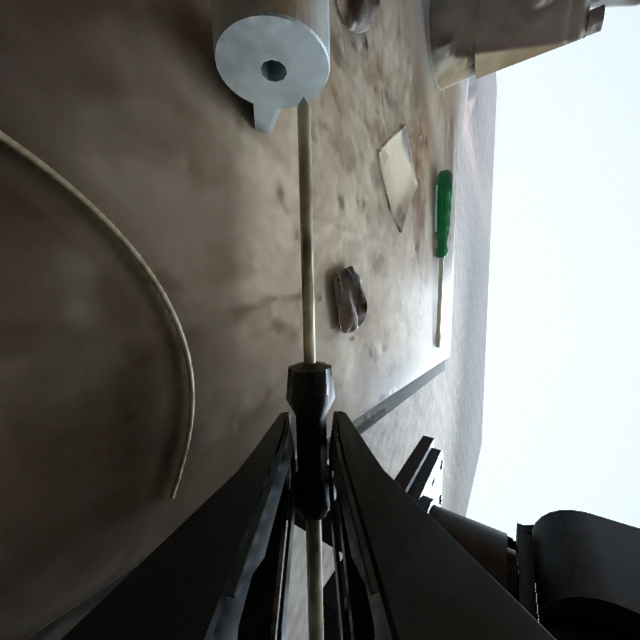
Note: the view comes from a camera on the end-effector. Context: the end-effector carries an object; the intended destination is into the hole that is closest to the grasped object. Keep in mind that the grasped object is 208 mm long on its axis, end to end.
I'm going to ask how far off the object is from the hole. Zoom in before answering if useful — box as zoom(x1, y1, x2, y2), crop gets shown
zoom(220, 10, 390, 180)
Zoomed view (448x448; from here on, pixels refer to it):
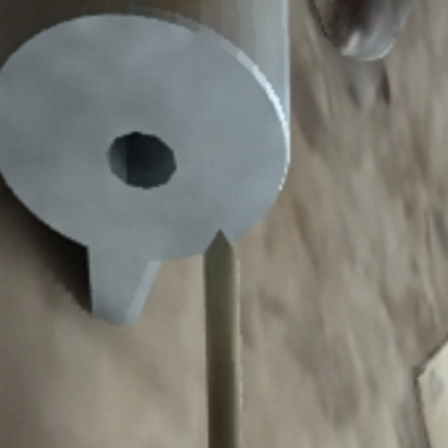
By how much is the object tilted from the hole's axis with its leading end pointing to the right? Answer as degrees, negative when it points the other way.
0
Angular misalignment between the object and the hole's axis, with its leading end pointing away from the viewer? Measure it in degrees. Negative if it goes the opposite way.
-1
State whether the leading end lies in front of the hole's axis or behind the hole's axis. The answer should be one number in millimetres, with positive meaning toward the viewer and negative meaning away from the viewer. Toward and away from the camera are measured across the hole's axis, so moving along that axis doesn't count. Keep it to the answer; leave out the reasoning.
-1.6
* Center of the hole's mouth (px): [141, 161]
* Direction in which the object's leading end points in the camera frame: [-0.02, -0.99, -0.11]
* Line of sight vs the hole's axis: 53°
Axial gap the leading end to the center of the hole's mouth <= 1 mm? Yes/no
No
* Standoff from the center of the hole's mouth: 5.1 mm
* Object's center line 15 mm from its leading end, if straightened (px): [223, 372]
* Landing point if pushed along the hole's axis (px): [219, 178]
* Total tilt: 1°
